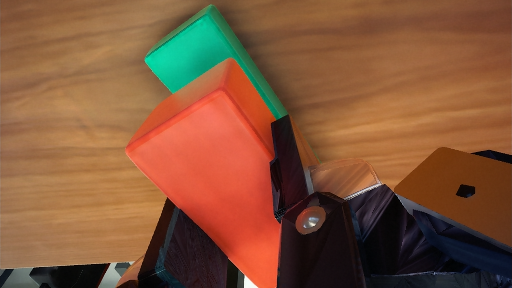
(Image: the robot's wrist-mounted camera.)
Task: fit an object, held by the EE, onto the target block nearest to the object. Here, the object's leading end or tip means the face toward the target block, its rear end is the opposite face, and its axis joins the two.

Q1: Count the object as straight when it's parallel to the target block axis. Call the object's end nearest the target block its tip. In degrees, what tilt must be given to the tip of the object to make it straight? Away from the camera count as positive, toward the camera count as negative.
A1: -10°
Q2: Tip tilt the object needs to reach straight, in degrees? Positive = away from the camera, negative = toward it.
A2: -10°
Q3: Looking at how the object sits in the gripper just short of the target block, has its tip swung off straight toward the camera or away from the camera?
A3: Its tip has swung 10° away from the camera.
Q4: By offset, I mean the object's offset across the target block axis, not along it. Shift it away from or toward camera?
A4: Away
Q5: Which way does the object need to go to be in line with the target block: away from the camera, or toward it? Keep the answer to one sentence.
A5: It needs to go away from the camera.
